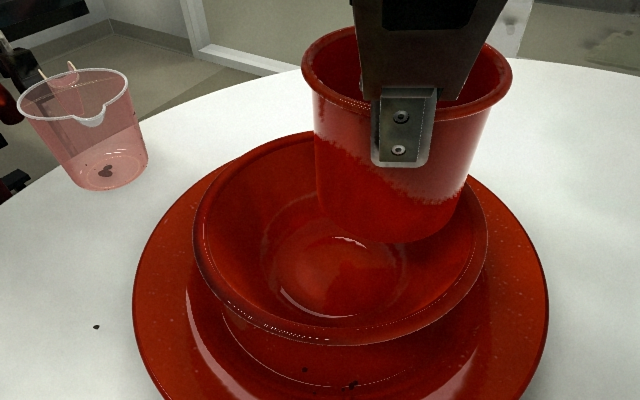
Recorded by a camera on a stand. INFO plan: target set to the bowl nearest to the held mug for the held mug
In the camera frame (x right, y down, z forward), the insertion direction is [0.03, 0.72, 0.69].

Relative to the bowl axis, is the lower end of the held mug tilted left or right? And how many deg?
Left, 1°
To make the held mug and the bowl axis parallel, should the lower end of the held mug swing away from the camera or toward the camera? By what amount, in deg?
0°
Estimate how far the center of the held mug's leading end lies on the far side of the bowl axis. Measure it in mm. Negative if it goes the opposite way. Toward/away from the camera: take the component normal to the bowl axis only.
10.2
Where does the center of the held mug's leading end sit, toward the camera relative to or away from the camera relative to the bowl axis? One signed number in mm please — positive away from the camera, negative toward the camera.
10.2
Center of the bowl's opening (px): (336, 207)
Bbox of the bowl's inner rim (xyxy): [205, 133, 472, 327]
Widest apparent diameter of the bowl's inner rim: 268 px
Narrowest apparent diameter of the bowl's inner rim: 193 px
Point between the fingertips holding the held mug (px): (399, 154)
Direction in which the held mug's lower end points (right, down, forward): [0.01, 0.72, 0.69]
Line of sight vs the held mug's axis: 48°
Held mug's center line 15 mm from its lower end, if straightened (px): (387, 173)
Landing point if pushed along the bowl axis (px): (384, 198)
